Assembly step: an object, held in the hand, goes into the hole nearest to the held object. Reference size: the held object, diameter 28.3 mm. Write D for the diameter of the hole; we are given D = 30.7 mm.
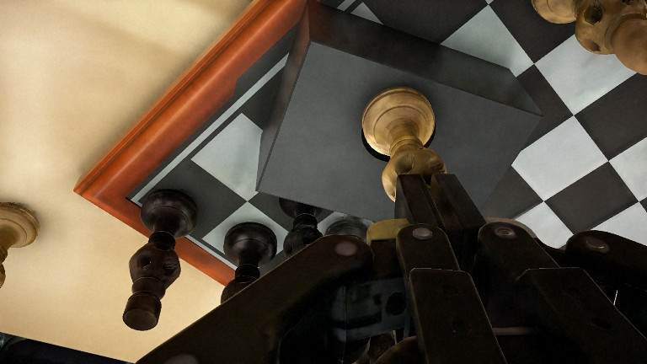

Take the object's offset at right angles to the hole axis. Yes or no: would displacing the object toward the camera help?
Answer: No

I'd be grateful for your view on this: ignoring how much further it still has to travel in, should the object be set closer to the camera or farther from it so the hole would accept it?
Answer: farther

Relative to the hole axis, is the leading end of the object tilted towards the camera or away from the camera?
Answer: away

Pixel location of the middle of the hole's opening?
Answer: [398, 131]

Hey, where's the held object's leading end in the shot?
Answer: [396, 117]

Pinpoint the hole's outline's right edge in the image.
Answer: [435, 120]

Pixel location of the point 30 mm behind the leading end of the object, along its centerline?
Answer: [408, 157]

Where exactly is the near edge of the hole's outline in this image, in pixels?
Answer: [389, 100]

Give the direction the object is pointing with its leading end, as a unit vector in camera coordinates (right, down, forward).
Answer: [-0.03, -0.57, 0.82]

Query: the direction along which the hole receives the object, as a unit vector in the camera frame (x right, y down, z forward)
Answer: [-0.04, -0.59, 0.80]

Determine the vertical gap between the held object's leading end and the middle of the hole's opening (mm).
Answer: 0.7 mm

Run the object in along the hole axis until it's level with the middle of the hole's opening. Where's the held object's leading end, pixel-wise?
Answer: [396, 117]

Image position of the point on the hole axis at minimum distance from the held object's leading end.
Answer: [398, 132]
